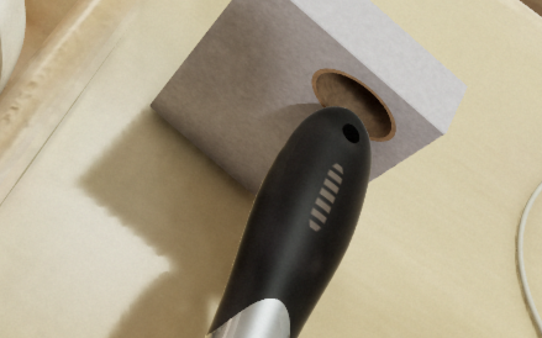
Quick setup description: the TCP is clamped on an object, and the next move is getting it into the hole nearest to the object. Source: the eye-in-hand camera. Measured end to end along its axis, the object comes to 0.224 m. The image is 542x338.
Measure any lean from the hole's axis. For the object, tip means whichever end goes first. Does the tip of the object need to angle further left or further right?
Further right
